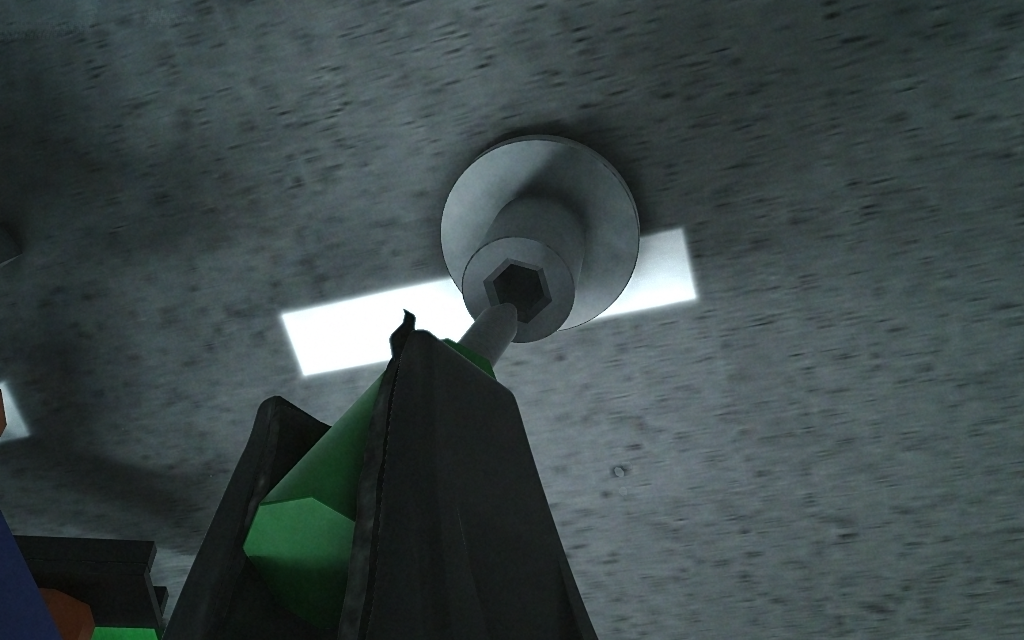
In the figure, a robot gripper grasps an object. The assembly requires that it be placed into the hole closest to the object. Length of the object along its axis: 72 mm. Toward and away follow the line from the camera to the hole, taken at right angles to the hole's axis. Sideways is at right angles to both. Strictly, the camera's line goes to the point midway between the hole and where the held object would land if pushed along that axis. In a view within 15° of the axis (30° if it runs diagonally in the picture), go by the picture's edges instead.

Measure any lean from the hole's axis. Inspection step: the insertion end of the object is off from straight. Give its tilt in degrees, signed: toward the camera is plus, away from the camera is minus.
3°
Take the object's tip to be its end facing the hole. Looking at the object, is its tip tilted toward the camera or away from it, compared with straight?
toward
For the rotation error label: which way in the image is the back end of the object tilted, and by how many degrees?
Left, 7°
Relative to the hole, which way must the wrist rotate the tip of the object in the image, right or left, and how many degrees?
Left, 7 degrees
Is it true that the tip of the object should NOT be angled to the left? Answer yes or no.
no
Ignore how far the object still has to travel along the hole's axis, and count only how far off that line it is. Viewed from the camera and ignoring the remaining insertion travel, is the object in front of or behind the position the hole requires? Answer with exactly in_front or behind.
in_front
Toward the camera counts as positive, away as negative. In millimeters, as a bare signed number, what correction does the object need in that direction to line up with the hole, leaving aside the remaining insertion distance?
-0.9
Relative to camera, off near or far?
Near
